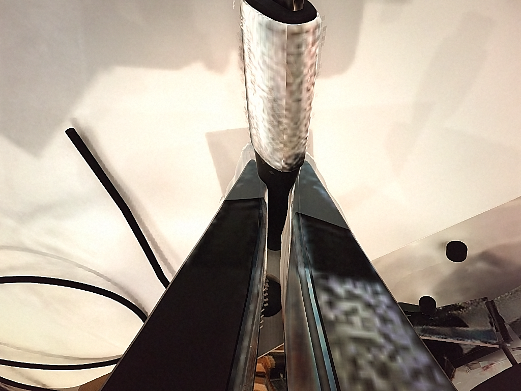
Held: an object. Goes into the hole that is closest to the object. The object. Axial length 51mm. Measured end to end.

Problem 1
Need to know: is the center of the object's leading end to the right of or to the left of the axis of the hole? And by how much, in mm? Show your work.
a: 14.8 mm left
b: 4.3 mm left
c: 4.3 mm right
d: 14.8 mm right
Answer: Leading end at [275, 241], hole at [264, 294]
Gap along the axis ≈ 19.6 mm
Pushed straight in, it lands at [280, 261]
Its miss has a component of 17.2 px to the right
Scale that way ≈ 3.98 px/mm
Offset = 17.2 / 3.98 = 4.3 mm
Answer: c
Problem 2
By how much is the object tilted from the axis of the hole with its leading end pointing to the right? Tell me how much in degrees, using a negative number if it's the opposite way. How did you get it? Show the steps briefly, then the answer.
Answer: Leading end at [275, 241]
30 mm back along its center line: [277, 118]
If it were straight, that would be at [255, 177]
The difference has a component of 20.6 px to the right
At about 8.1 px/mm, that's 20.6 / 8.1 = 2.5 mm
Its rear end leans asin(2.5 / 30) = 5° that way, so its leading end points to the left
Answer: -5
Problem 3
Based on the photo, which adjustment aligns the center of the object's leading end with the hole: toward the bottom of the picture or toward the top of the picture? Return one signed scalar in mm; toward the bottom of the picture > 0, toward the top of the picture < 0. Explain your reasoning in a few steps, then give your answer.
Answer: Leading end at [275, 241], hole at [264, 294]
Gap along the axis ≈ 19.6 mm
Pushed straight in, it lands at [280, 261]
Its miss has a component of 32.7 px toward the top of the picture
Scale that way ≈ 4.07 px/mm
Offset = 32.7 / 4.07 = 8.0 mm
Answer: 8.0
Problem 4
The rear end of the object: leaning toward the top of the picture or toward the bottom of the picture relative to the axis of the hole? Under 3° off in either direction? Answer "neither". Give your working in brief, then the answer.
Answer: Leading end at [275, 241]
30 mm back along its center line: [277, 118]
If it were straight, that would be at [255, 177]
The difference has a component of 63.2 px toward the top of the picture
At about 7.04 px/mm, that's 63.2 / 7.04 = 9.0 mm
Its rear end leans asin(9.0 / 30) = 17° that way, so its leading end points toward the bottom of the picture
Answer: up
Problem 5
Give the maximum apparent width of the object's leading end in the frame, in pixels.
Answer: 23
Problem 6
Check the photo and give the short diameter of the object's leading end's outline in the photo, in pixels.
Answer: 19
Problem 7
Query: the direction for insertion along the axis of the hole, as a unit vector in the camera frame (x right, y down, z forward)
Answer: [0.12, 0.38, 0.92]
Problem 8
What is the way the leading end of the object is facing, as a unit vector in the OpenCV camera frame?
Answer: [0.03, 0.64, 0.77]
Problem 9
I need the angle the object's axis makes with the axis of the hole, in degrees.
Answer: 18
